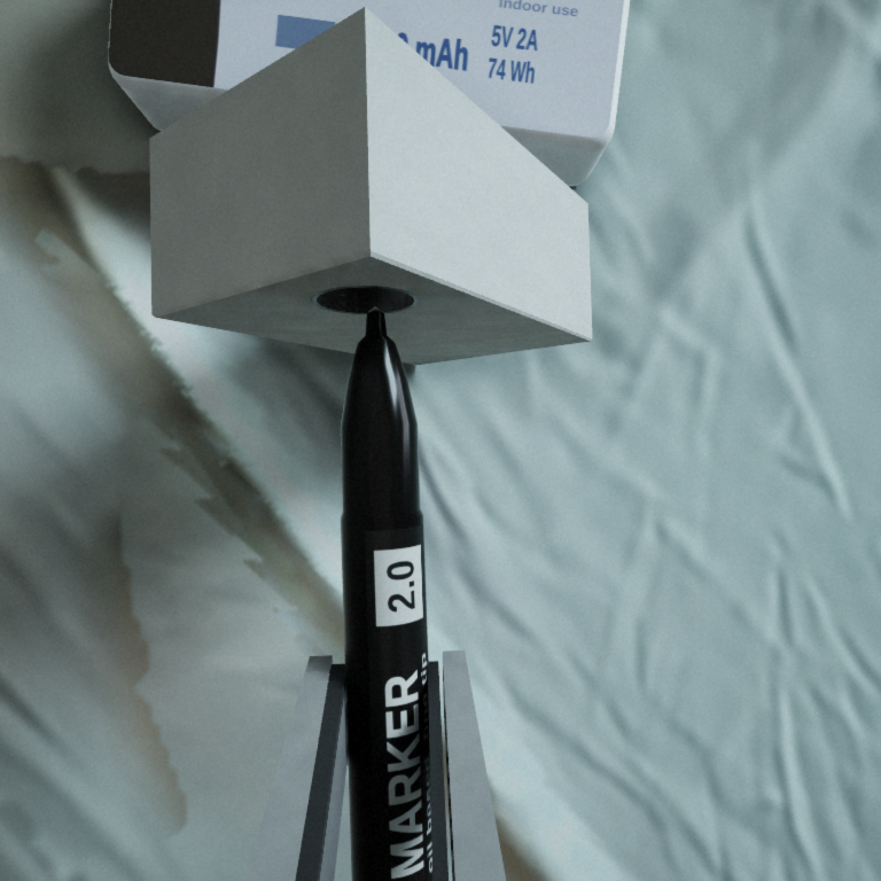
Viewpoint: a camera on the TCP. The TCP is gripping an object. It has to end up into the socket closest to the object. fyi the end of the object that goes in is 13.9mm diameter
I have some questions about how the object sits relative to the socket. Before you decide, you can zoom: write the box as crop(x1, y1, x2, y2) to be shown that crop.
crop(140, 210, 570, 640)
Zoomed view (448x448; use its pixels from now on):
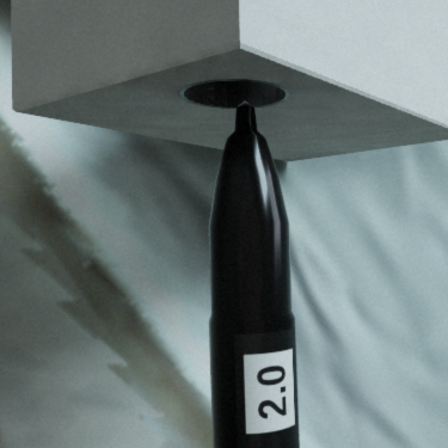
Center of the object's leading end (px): (245, 100)
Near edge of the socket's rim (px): (234, 80)
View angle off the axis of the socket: 75.3 degrees
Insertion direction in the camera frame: [-0.03, -1.00, 0.03]
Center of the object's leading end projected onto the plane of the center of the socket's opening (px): (244, 96)
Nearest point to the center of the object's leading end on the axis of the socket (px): (235, 99)

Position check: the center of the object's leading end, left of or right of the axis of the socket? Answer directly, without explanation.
Right

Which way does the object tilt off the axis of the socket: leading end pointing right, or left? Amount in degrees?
Left, 0.6 degrees
